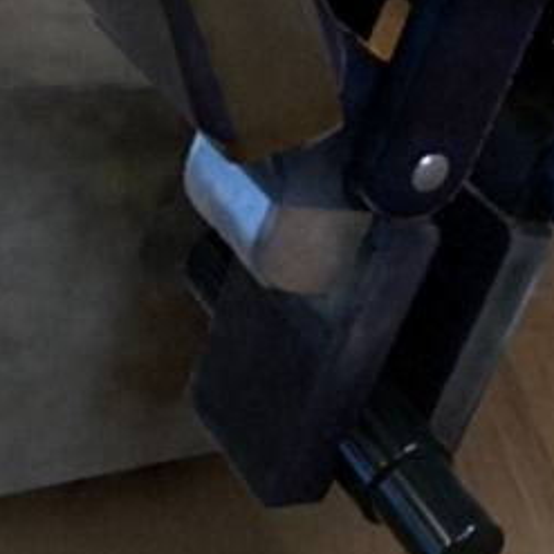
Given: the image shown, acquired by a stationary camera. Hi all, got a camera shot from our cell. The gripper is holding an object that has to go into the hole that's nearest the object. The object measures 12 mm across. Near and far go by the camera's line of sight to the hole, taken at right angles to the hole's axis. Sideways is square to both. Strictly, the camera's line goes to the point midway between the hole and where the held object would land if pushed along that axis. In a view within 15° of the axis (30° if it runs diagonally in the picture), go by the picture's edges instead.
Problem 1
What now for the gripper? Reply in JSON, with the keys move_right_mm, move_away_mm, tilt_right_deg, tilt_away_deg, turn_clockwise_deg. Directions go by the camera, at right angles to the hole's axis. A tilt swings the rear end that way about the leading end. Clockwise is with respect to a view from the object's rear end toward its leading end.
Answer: {"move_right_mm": -1.5, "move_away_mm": -0.3, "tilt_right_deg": -1, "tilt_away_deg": 0, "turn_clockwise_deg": 0}
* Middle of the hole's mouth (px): x=199, y=242
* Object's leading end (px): x=226, y=258
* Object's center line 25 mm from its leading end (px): x=322, y=377
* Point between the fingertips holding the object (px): x=307, y=446
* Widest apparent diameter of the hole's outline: 128 px
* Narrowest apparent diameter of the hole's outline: 94 px
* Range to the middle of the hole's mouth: 18.4 cm
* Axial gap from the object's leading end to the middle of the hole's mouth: 5.1 mm
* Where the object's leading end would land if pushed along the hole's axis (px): x=209, y=236
